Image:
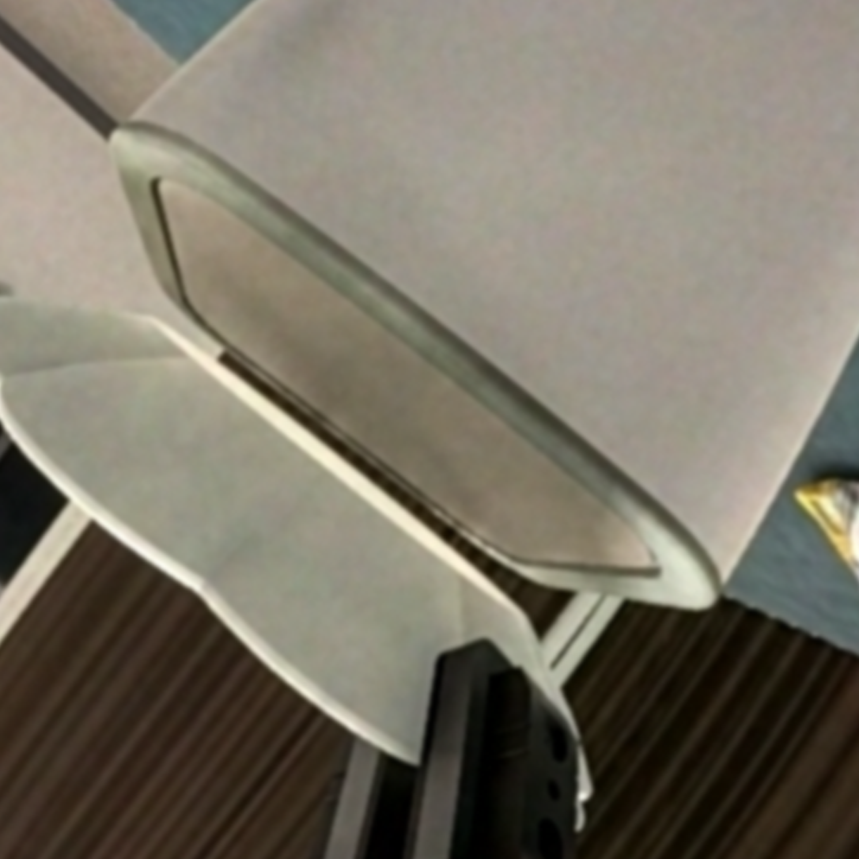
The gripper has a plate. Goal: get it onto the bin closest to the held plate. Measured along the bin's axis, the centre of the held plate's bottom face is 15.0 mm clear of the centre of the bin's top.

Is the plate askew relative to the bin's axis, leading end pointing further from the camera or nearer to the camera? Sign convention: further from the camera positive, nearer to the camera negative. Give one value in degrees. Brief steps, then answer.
If it were straight, the plate would be seen about 83° from end-on
It's seen about 92° from end-on
Its tail end leans 92 - 83 = 9° further from the camera, so its leading end points nearer to the camera
=> -9
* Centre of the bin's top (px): [375, 411]
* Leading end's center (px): [338, 464]
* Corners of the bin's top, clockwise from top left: [81, 84], [769, 624], [524, 584], [161, 303]
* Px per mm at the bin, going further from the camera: 0.9
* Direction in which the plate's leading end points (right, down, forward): [0.63, -0.78, -0.06]
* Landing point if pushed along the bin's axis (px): [381, 409]
